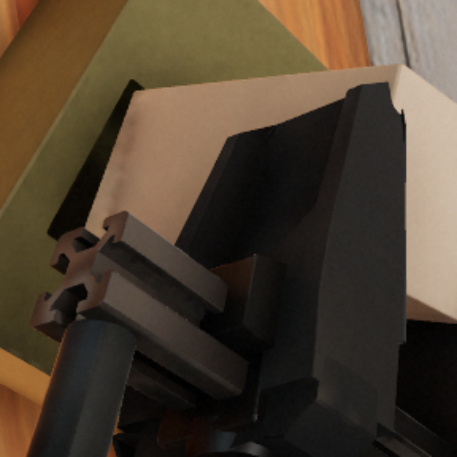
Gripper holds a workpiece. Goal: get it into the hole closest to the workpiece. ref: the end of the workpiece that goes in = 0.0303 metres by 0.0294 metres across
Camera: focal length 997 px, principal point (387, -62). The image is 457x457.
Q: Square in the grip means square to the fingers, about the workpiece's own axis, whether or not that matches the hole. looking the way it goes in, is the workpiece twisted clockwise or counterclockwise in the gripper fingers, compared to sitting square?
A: counterclockwise
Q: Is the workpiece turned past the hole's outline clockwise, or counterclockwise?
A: counterclockwise
